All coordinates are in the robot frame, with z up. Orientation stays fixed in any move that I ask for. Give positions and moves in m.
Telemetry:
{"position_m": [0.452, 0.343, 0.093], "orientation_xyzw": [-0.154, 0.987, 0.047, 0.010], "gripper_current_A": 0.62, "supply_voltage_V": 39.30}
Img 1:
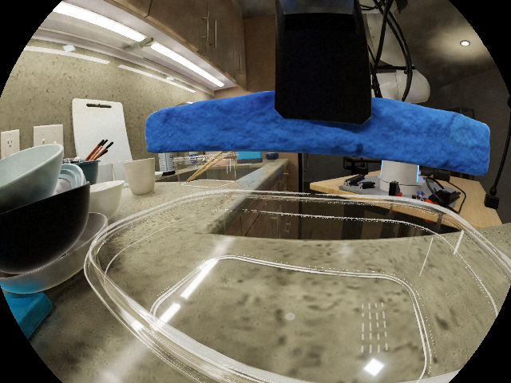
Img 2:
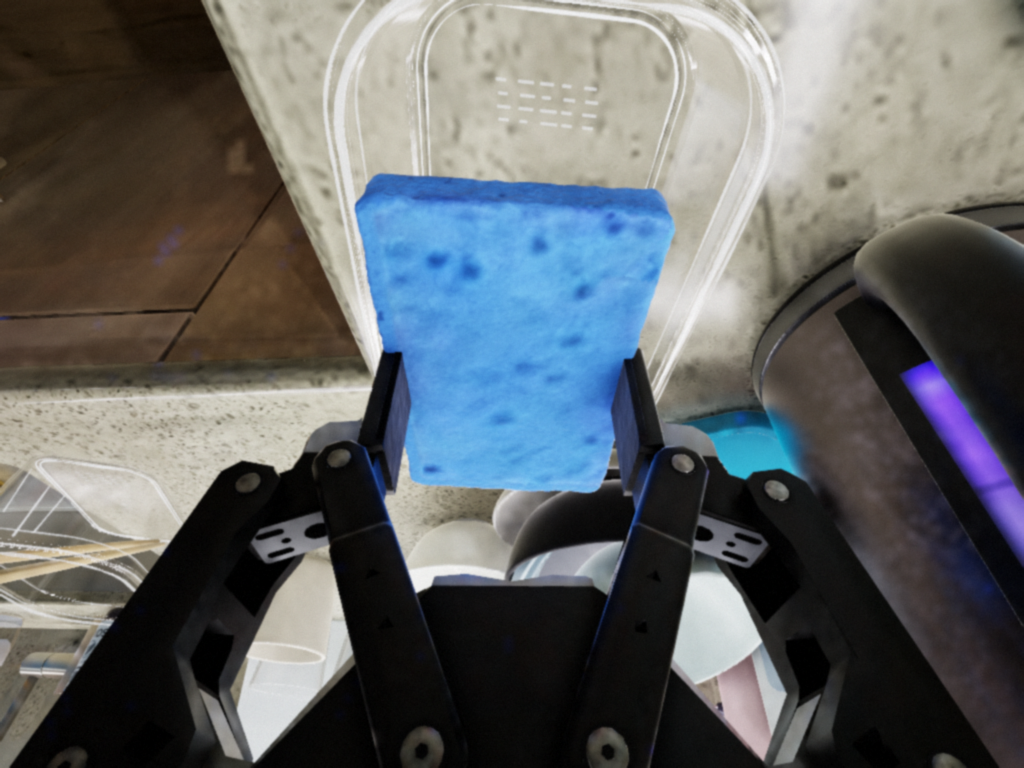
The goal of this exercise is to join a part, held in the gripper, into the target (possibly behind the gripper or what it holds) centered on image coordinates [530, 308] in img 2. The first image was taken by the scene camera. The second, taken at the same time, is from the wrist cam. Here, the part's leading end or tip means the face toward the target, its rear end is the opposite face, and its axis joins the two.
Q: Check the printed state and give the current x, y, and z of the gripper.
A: [0.452, 0.343, 0.093]

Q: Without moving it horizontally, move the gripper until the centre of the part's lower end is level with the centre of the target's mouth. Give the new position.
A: [0.452, 0.343, 0.062]

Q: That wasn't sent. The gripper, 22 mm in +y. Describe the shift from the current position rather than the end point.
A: [0.000, 0.022, 0.000]
